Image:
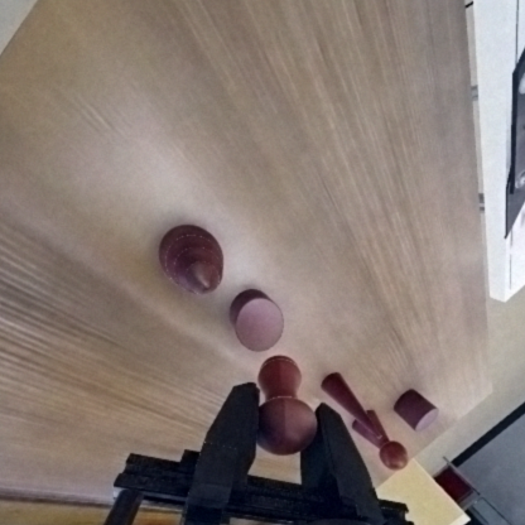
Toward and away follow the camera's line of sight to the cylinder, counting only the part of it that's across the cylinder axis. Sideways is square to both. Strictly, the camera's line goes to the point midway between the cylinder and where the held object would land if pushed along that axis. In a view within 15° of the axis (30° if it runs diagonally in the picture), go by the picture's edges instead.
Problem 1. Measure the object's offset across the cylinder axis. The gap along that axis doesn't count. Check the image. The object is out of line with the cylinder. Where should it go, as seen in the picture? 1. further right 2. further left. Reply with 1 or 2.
1
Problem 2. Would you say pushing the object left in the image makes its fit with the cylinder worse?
Yes
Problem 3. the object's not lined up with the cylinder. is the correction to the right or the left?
to the right
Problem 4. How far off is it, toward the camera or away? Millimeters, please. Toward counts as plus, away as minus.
-10 mm
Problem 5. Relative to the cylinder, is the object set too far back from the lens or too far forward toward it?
Too far back from the lens, 10 mm.
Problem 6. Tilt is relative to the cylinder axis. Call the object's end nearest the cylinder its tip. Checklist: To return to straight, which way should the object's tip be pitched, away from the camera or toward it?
The tip should be pitched 16° toward the camera.
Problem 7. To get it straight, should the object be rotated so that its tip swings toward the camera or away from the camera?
Toward the camera
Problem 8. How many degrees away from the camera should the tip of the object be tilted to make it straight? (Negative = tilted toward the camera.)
-16°
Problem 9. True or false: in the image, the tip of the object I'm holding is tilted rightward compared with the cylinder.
True
